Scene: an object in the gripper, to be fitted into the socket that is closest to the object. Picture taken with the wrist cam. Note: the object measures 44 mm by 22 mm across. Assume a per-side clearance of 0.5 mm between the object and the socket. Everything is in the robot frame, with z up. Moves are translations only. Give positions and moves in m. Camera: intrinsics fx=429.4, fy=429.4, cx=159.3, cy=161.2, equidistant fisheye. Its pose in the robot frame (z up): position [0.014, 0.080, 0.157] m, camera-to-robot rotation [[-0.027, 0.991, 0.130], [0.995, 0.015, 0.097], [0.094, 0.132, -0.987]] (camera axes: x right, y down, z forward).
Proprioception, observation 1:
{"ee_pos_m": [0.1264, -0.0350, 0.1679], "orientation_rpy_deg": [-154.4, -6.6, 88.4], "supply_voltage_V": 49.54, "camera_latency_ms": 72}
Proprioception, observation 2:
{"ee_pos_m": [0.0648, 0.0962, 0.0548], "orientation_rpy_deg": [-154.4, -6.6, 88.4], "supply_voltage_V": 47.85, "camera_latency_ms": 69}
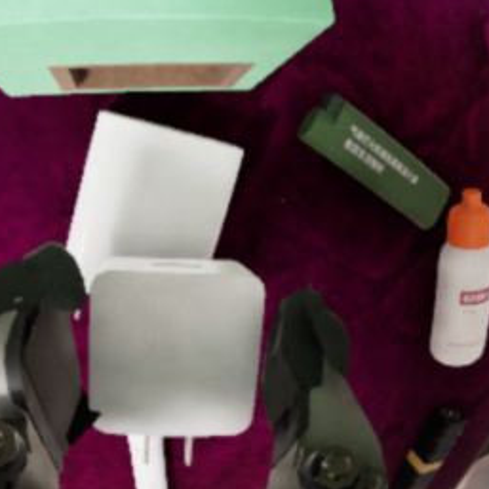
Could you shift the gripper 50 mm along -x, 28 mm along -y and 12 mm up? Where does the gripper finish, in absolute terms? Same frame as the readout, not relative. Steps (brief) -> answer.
Now at [0.0648, 0.0962, 0.0548]
Move by [-0.0500, -0.0280, 0.0120]
x: 0.0648 - 0.0500 = 0.0148
y: 0.0962 - 0.0280 = 0.0682
z: 0.0548 + 0.0120 = 0.0668
Answer: [0.0148, 0.0682, 0.0668]
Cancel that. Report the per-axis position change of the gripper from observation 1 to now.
[-0.0616, 0.1312, -0.1131]
